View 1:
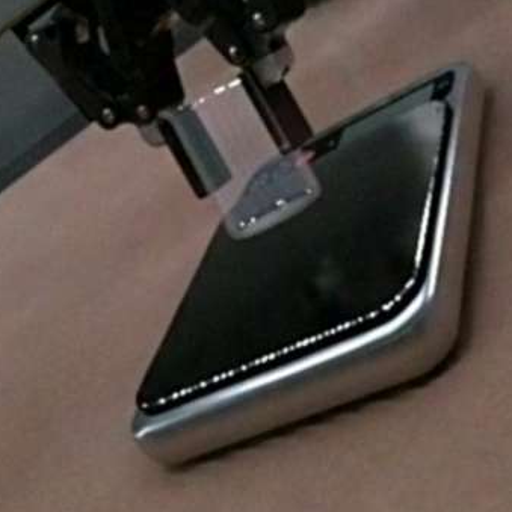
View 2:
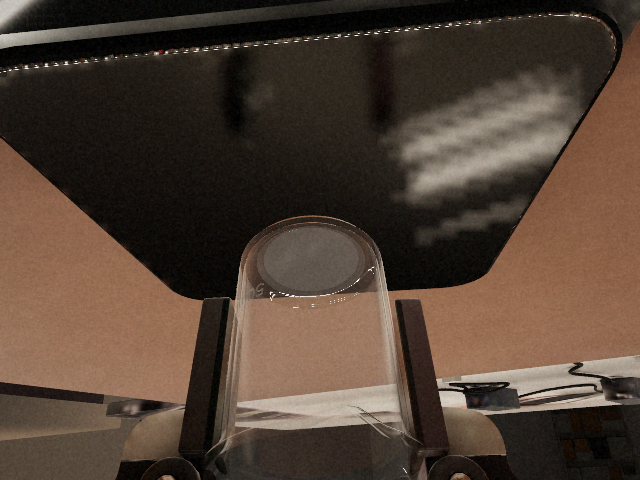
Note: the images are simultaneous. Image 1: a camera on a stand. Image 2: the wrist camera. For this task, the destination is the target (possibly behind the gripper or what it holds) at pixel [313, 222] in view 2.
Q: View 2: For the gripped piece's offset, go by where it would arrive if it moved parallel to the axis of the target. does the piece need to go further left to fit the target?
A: no
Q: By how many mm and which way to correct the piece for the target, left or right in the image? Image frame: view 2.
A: 0.9 mm right
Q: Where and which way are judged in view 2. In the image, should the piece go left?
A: No
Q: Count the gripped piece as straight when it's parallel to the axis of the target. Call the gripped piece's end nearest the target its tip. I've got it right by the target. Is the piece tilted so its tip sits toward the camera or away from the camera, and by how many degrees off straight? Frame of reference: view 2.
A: Tip away from the camera, 18°
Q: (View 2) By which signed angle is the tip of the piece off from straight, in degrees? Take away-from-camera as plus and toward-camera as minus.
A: +18°
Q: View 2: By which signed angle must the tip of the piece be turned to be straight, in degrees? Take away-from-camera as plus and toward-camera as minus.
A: -18°
